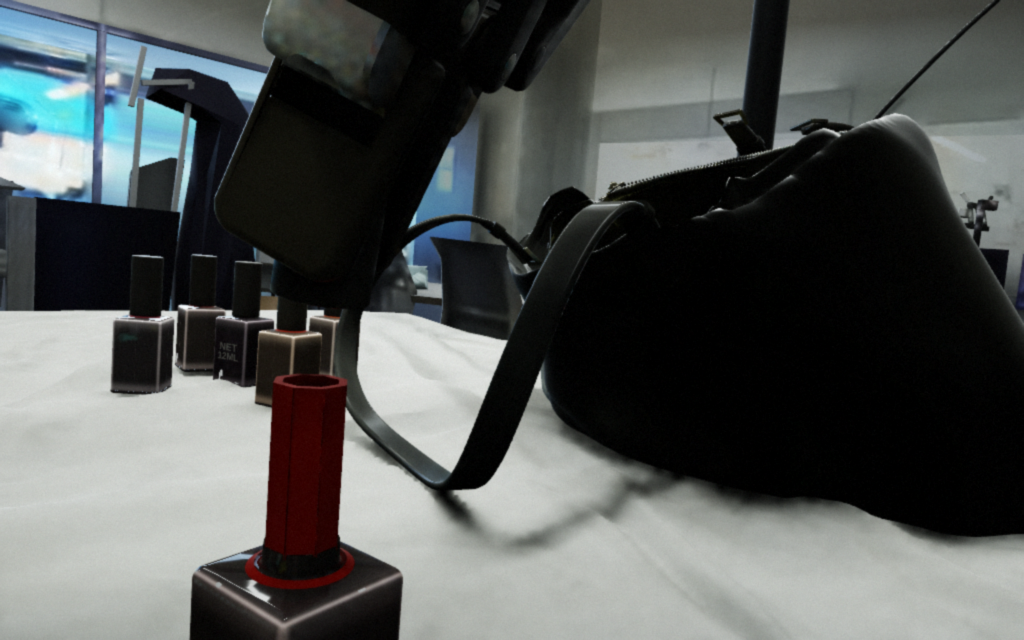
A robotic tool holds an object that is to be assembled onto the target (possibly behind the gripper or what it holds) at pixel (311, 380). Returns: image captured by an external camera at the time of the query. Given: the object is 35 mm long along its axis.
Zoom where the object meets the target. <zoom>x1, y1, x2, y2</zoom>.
<zoom>230, 260, 400, 430</zoom>
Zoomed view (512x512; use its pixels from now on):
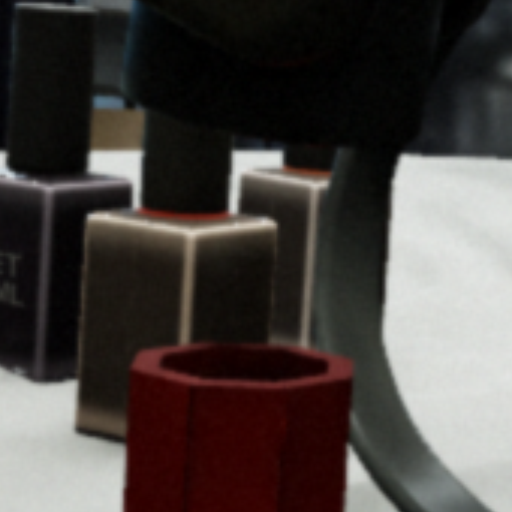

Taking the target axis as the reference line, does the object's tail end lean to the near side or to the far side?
near side

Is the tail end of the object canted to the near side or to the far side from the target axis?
near side

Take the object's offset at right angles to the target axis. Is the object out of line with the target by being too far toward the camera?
No
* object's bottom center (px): (272, 113)
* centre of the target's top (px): (244, 363)
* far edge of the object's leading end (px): (275, 87)
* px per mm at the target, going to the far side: 3.5
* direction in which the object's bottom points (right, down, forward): [-0.20, 0.96, 0.17]
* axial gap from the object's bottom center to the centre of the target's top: 13.9 mm
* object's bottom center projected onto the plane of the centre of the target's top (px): (256, 350)
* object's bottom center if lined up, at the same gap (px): (260, 118)
